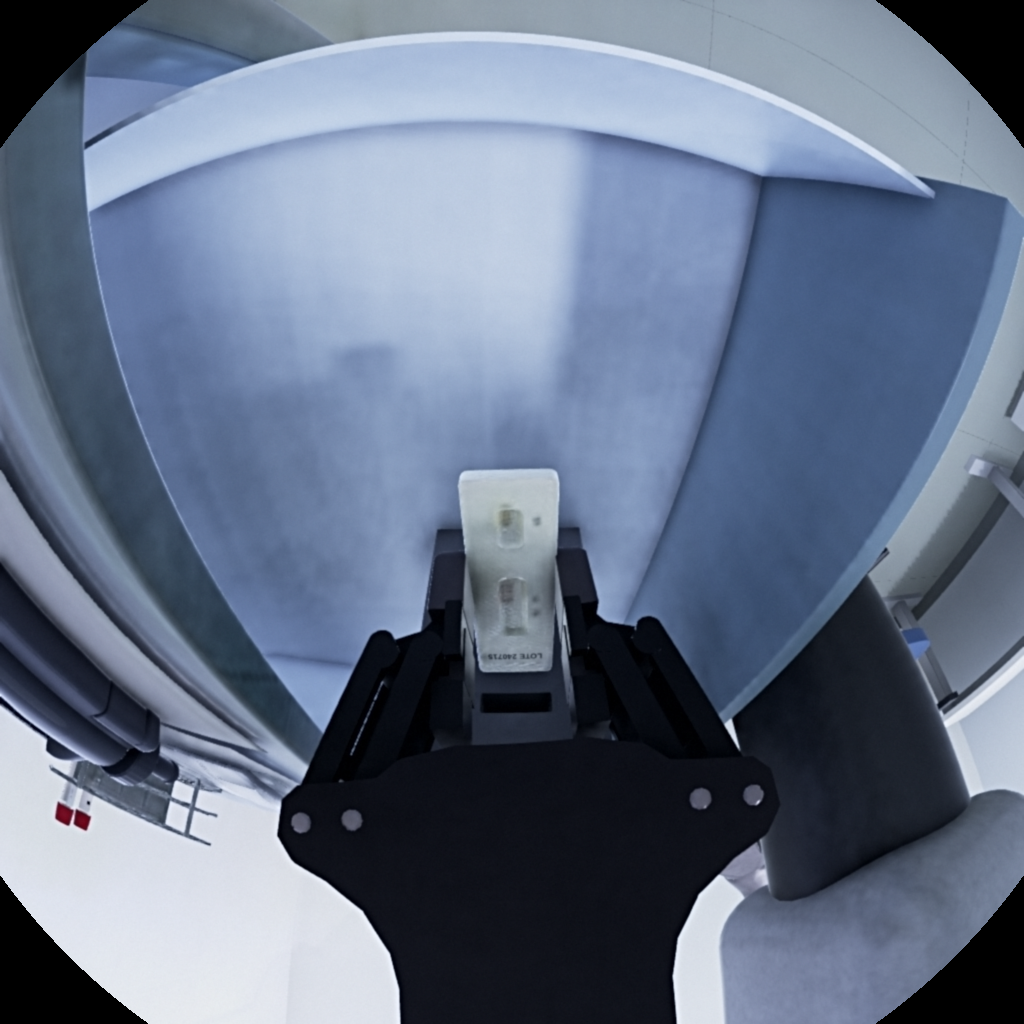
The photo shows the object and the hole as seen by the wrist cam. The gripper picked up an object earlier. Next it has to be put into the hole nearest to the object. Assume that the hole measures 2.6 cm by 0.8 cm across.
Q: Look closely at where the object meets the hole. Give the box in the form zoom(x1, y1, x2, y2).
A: zoom(370, 450, 760, 840)
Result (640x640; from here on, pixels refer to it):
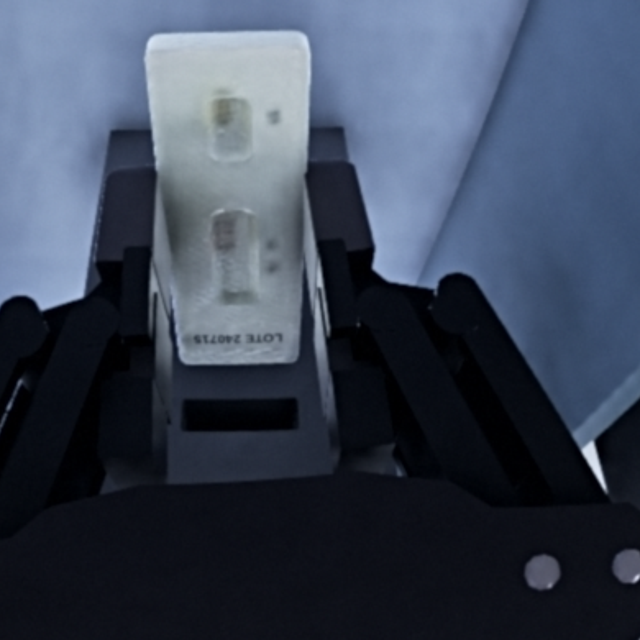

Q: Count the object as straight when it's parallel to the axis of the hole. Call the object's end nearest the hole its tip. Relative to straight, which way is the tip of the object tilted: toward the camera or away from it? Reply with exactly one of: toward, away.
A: toward

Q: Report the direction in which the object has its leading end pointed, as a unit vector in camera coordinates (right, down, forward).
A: [0.03, 0.86, 0.51]

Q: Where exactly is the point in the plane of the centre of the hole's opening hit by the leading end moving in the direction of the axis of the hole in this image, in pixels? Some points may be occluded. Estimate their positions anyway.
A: (239, 401)

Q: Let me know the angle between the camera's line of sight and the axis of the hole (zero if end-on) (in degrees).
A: 24

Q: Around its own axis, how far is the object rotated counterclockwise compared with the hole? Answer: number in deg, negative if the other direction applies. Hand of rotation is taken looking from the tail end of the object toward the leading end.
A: 0

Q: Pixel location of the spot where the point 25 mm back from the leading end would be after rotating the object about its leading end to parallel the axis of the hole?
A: (238, 285)

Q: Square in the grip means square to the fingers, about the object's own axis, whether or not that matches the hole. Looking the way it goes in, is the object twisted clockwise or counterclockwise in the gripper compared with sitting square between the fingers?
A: It's twisted clockwise in the gripper.

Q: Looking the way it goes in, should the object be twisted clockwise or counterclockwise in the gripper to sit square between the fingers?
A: It should be twisted counterclockwise in the gripper.

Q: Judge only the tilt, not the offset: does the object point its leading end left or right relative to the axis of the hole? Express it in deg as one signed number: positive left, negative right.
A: -1

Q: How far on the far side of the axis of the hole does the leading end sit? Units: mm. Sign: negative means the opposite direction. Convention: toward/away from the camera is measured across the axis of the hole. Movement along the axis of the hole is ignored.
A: 3.3

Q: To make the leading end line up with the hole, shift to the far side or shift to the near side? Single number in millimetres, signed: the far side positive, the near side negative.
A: -3.3

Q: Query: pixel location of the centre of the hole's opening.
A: (239, 415)

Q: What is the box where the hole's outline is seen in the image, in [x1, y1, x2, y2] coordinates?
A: [180, 397, 299, 431]

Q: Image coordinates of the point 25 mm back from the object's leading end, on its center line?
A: (235, 265)
